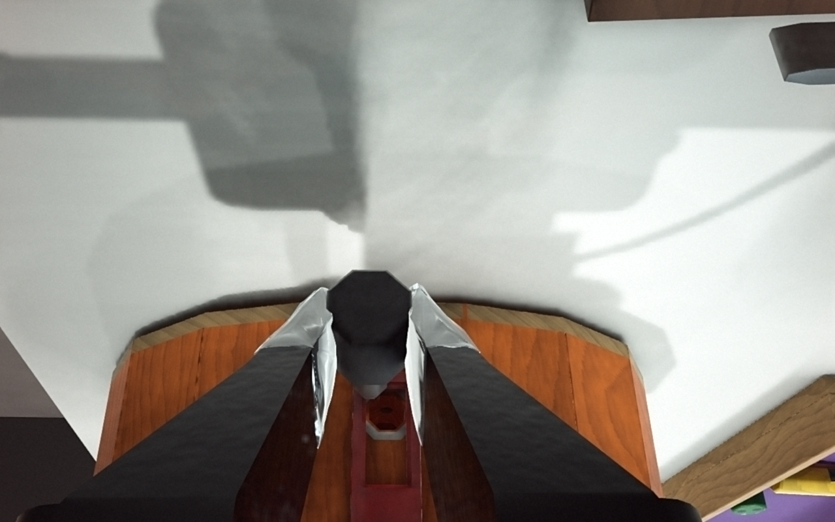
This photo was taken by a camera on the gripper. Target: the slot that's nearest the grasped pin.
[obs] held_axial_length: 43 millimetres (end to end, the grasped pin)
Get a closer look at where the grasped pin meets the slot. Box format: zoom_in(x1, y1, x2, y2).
zoom_in(230, 212, 540, 522)
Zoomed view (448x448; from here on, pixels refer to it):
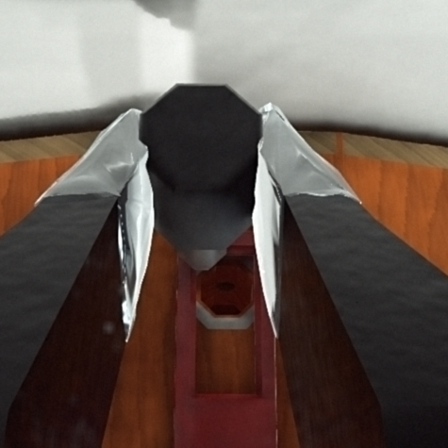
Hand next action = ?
Move the grasped pin 4 mm to the right and 10 mm toward the viewer. Then slide it straight in.
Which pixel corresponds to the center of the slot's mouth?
(226, 319)
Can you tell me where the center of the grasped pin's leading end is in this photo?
(201, 256)
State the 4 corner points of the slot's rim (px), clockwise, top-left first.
(195, 249), (256, 250), (258, 394), (193, 394)
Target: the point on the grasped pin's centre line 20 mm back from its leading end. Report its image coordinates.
(201, 204)
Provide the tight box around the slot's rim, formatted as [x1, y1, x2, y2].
[193, 249, 258, 394]
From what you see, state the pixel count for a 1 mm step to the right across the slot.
6.2
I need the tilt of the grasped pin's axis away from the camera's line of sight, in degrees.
23
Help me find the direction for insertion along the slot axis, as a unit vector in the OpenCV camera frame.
[-0.05, 0.53, 0.84]
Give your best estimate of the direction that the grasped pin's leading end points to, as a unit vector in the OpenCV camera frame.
[-0.04, 0.52, 0.85]
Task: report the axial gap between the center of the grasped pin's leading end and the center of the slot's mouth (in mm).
2
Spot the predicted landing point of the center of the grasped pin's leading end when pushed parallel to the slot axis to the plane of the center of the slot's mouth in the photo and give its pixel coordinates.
(201, 260)
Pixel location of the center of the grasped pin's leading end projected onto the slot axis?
(226, 315)
